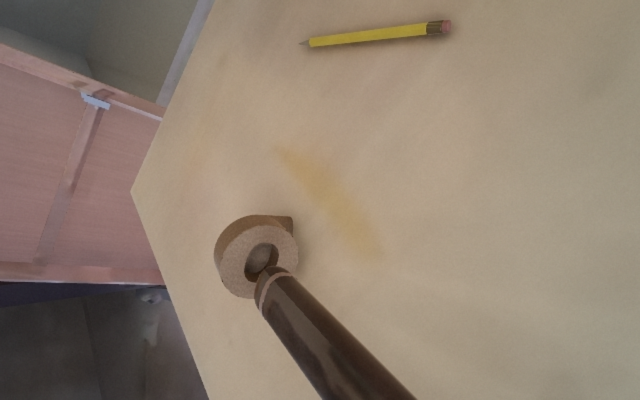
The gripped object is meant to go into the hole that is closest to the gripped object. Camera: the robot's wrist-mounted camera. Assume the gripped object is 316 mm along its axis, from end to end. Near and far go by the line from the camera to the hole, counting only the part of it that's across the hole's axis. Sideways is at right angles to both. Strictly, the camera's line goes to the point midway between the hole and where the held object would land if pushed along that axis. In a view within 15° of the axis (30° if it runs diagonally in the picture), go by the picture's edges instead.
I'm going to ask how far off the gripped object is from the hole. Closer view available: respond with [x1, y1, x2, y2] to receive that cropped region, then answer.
[190, 160, 430, 400]
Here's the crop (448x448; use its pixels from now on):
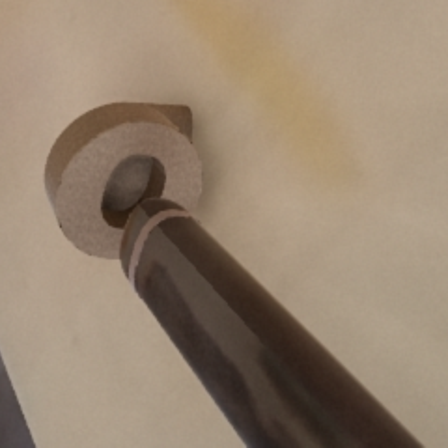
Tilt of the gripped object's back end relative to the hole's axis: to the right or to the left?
right
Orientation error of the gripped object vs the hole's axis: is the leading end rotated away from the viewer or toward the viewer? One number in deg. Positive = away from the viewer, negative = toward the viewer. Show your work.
Leading end at [147, 233]
50 mm back along its center line: [214, 311]
If it were straight, that would be at [206, 320]
The difference has a component of 2.2 px toward the viewer
At about 2.42 px/mm, that's 2.2 / 2.42 = 0.9 mm
Its back end leans asin(0.9 / 50) = 1° that way, so its leading end points away from the viewer
Final answer: 1
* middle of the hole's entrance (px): [134, 192]
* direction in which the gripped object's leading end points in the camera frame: [-0.52, -0.23, 0.82]
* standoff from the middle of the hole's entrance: 25.9 mm
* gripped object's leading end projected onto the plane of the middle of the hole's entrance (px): [125, 200]
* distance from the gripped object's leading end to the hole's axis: 4.5 mm
